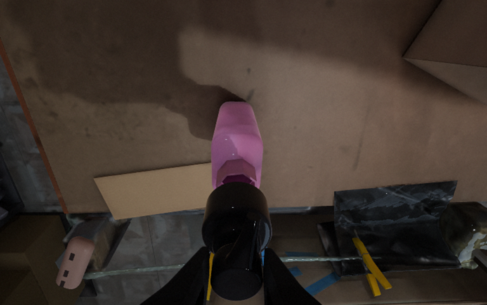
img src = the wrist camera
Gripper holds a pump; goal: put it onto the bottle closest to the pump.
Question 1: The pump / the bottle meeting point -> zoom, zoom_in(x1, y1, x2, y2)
zoom_in(150, 65, 390, 305)
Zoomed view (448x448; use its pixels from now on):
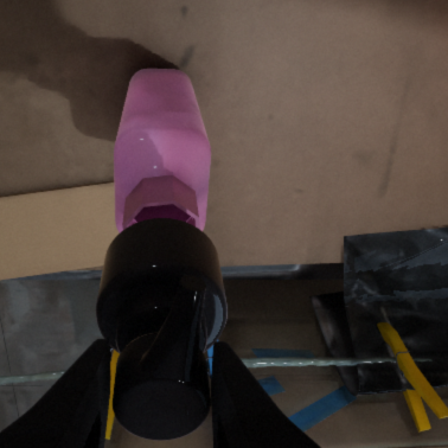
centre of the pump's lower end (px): (162, 267)
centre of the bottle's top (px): (162, 234)
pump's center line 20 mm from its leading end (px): (161, 313)
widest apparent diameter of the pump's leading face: 115 px
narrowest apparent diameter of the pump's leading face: 93 px
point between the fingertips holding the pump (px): (161, 362)
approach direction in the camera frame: [-0.03, -0.44, 0.90]
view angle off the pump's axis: 37 degrees
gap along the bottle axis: 26.6 mm
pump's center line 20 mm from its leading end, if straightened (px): (162, 315)
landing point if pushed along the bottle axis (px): (161, 219)

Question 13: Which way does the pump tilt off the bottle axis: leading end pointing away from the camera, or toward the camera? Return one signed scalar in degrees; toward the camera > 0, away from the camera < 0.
-1

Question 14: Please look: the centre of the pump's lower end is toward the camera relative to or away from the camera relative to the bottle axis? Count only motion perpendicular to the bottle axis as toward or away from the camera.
toward

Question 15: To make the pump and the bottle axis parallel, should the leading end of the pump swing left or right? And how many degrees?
1 degree left

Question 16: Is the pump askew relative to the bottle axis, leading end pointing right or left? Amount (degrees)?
1 degree right
